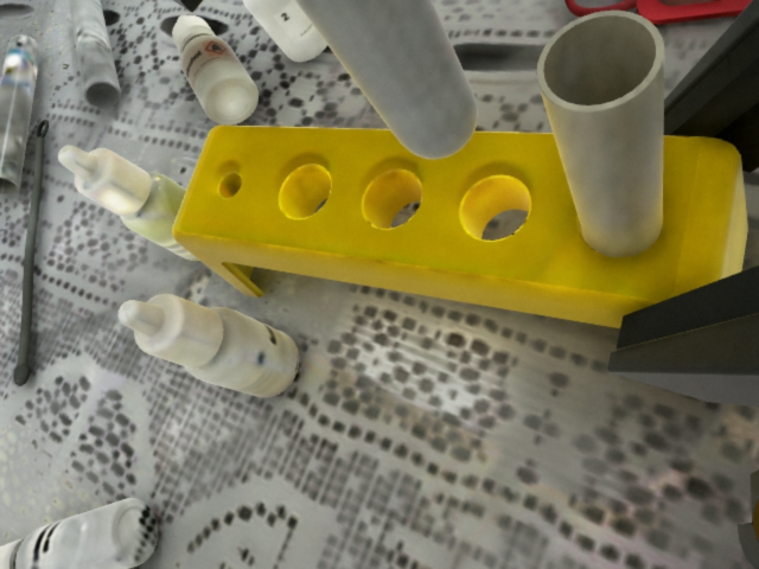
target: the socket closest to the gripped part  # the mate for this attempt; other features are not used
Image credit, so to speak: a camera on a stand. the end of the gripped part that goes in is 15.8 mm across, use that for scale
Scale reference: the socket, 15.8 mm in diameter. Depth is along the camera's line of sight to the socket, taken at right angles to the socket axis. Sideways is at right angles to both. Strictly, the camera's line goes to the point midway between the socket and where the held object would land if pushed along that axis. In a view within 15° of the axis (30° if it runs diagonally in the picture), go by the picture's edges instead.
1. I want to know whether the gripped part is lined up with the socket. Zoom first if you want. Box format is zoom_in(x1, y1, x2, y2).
zoom_in(230, 0, 580, 350)
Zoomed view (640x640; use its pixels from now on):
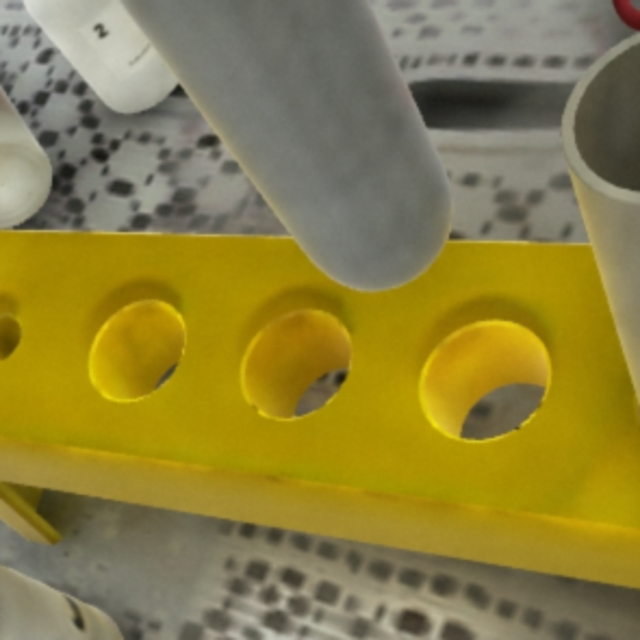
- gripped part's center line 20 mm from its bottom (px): [318, 117]
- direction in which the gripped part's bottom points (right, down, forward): [0.42, 0.35, 0.84]
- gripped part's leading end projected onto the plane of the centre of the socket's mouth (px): [469, 371]
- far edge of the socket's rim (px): [456, 334]
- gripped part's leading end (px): [392, 242]
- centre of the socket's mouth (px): [483, 380]
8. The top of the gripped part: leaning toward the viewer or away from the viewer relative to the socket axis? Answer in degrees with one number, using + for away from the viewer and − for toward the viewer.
2
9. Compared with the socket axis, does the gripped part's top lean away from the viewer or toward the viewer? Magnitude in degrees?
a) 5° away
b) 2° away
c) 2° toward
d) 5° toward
b
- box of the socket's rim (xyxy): [422, 324, 547, 439]
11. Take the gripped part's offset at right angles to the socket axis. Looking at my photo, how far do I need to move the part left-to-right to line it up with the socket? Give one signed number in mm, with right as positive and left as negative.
+1 mm
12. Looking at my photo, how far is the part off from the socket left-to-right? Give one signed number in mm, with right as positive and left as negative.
-1 mm
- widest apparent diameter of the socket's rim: 130 px
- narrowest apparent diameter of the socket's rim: 109 px
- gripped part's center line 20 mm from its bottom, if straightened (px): [319, 121]
